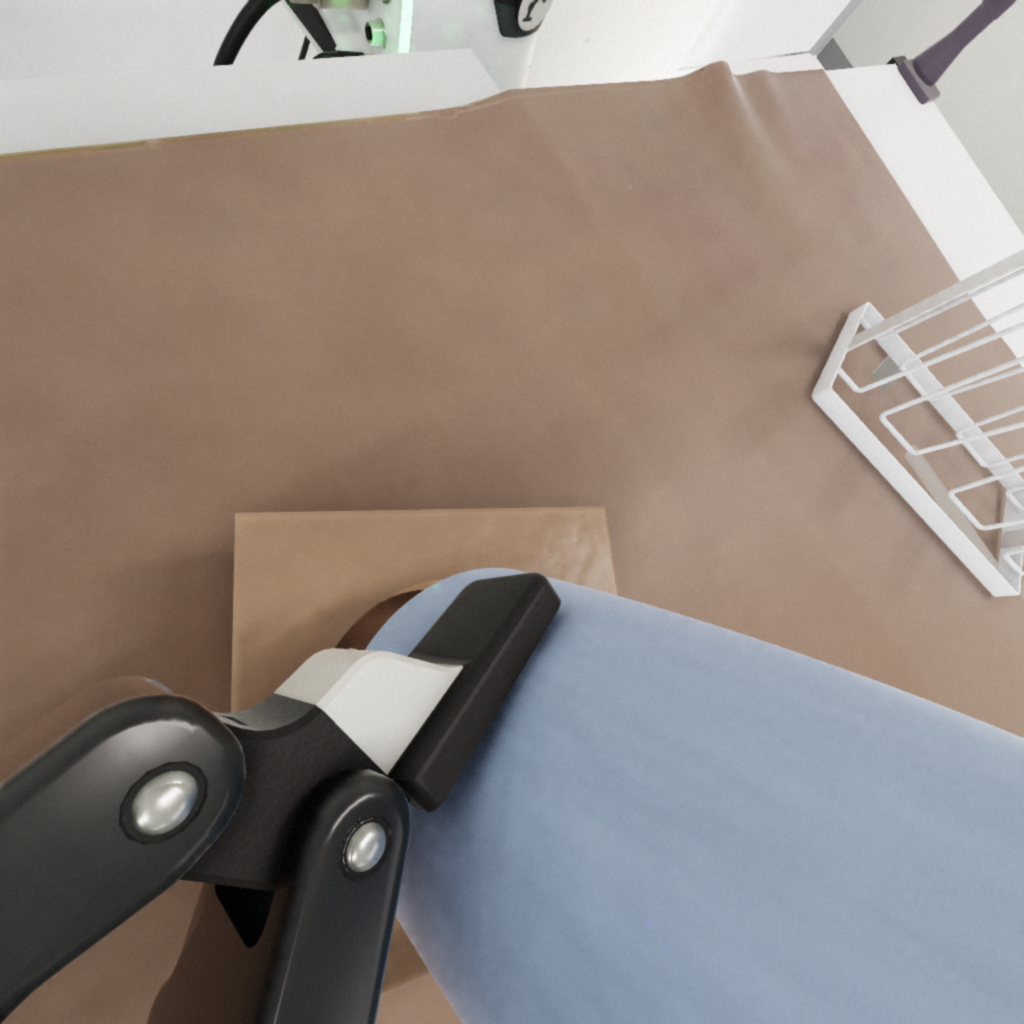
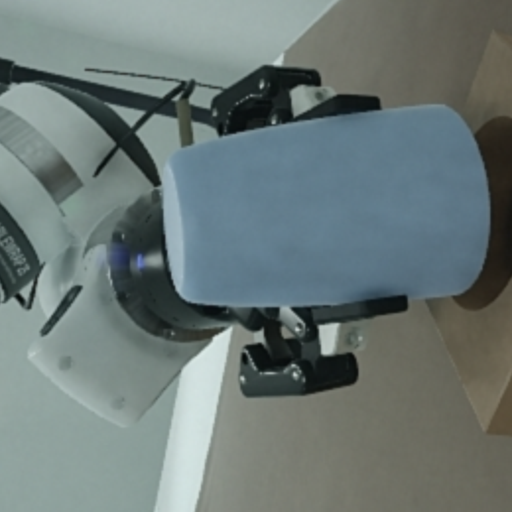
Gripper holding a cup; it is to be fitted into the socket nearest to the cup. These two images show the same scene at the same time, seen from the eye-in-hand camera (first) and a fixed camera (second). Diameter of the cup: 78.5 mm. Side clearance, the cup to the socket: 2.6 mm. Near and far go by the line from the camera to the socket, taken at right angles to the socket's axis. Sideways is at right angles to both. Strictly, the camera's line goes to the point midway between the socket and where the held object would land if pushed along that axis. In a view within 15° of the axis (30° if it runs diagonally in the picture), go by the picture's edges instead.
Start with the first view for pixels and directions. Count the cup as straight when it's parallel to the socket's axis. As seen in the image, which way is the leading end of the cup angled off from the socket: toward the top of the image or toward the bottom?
top
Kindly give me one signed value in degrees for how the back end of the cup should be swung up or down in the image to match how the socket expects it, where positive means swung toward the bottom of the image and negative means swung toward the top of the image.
-4°
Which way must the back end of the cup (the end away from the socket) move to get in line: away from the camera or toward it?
Toward it
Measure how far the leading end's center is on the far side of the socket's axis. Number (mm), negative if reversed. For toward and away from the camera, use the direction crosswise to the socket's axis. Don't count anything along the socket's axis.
0.5
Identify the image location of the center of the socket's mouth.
[456, 717]
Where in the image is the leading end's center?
[486, 715]
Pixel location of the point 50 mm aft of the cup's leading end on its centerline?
[631, 816]
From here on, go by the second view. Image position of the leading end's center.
[442, 199]
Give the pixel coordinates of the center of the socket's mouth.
[483, 211]
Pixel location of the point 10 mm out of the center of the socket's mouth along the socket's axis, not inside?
[462, 207]
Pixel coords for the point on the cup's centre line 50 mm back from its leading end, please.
[327, 211]
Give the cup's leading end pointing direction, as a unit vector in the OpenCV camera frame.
[0.90, -0.08, 0.42]
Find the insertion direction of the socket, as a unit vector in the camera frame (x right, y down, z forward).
[0.92, 0.20, 0.35]
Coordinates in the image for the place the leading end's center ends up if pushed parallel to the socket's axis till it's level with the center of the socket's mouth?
[487, 208]
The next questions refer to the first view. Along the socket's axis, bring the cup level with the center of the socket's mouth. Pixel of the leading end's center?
[464, 704]
